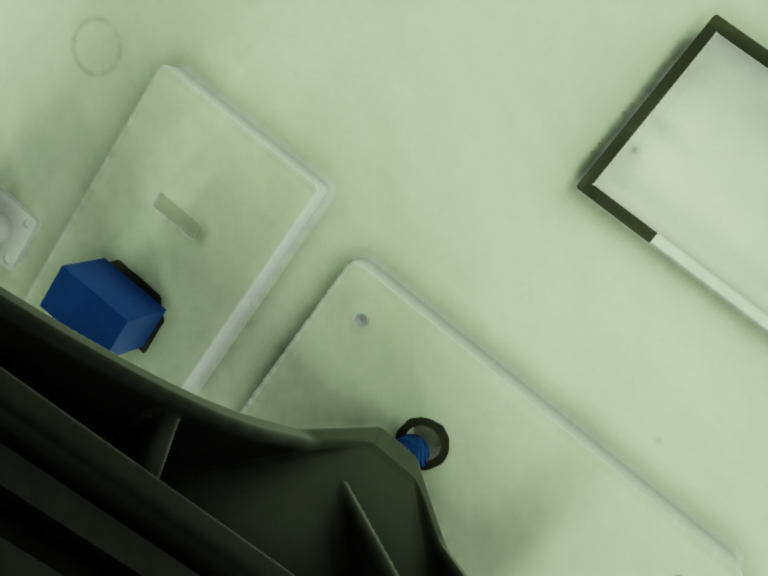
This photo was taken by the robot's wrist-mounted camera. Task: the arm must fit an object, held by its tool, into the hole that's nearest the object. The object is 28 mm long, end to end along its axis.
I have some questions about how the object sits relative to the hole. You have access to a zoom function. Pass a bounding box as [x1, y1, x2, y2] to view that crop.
[370, 400, 470, 500]
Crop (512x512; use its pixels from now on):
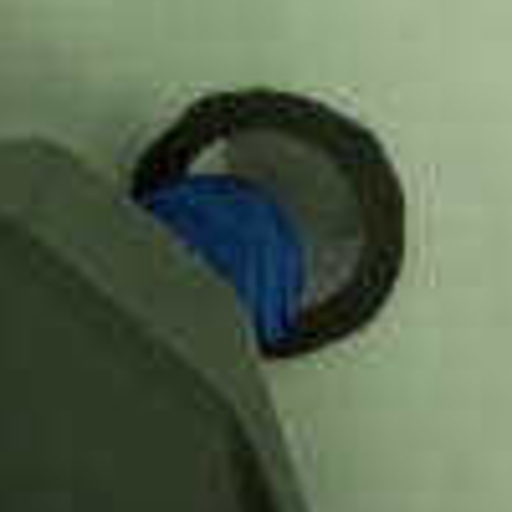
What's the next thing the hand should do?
Tilt the object's rear end 7° right and 8° down in the image, pivoting on its leading end. Move the object 2.0 mm right and 1.7 mm up in the image. Then guide it straight in.
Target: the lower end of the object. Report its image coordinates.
[218, 263]
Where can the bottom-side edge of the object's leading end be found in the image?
[213, 355]
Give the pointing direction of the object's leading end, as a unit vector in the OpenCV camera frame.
[0.38, 0.00, 0.92]
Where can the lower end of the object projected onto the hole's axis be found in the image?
[262, 232]
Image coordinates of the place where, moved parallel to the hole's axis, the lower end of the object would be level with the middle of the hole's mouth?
[224, 255]
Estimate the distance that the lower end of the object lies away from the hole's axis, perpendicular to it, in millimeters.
2.6
